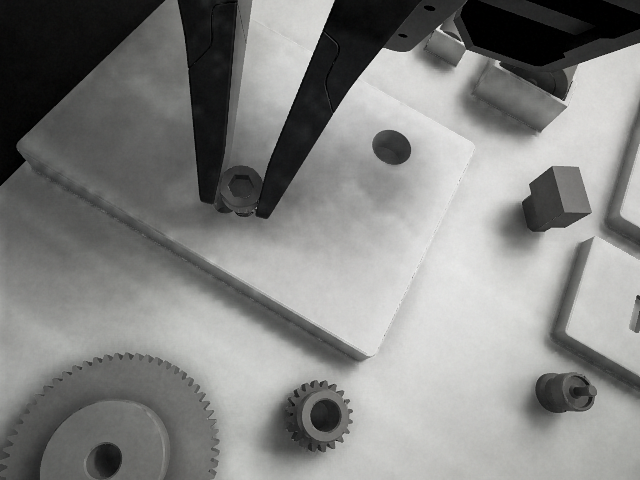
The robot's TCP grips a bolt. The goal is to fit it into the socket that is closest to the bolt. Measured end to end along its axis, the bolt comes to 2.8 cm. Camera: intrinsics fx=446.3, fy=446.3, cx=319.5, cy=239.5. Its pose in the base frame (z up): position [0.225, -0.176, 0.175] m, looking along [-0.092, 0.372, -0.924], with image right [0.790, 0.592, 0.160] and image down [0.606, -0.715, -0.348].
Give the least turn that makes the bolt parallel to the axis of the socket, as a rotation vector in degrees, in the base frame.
[-11, -6, 0]
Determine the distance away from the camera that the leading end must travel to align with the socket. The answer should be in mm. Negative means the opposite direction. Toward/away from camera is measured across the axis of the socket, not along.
6
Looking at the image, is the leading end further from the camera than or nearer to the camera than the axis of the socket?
nearer
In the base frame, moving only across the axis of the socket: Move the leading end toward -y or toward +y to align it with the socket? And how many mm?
0 mm
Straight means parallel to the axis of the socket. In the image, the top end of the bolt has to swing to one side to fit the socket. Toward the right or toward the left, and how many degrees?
Toward the right, 3°
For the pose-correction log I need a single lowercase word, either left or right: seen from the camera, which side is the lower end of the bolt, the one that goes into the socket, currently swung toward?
right
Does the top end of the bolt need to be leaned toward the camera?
No
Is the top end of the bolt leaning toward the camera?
Yes
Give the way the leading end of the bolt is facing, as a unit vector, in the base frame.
[-0.11, 0.19, -0.97]
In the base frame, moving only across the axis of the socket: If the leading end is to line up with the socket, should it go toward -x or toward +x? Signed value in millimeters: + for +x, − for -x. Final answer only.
-9
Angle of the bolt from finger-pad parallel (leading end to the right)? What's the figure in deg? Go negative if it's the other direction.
3
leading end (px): x=244, y=206
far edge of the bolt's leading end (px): x=244, y=194
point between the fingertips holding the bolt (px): x=238, y=210
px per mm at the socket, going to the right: 2.7
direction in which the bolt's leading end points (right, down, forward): [-0.13, 0.13, 0.98]
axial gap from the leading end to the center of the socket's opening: 9 mm
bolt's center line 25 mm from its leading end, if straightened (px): x=244, y=171
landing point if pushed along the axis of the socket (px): x=244, y=216
